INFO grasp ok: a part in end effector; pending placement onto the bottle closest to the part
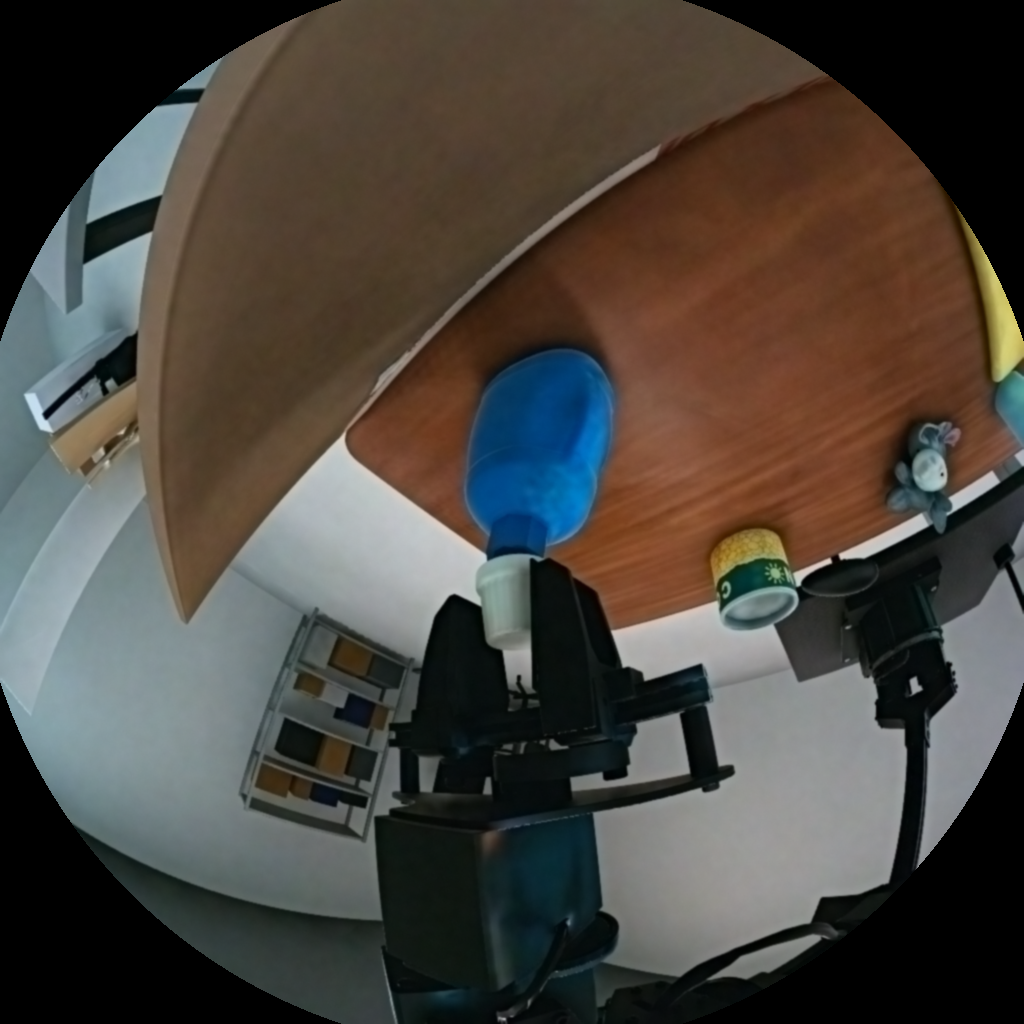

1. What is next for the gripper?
Tilt the part's back end 13.5 degrees left and 2.2 degrees to the near side, pivoting on its leading end. Then push it straight on.

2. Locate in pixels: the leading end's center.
[514, 573]

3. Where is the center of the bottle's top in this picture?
[514, 561]

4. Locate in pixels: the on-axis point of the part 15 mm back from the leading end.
[518, 615]

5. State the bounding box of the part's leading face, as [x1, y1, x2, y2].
[475, 552, 553, 590]

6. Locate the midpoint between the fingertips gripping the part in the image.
[512, 599]

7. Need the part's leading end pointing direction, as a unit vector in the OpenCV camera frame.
[-0.07, -0.78, 0.62]

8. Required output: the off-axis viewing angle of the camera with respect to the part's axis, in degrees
61.4 degrees

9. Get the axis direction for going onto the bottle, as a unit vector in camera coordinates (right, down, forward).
[0.16, -0.74, 0.65]

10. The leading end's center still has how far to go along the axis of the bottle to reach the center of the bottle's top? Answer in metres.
0.0043 m

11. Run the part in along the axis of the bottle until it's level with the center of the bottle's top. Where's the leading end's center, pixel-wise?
[516, 562]
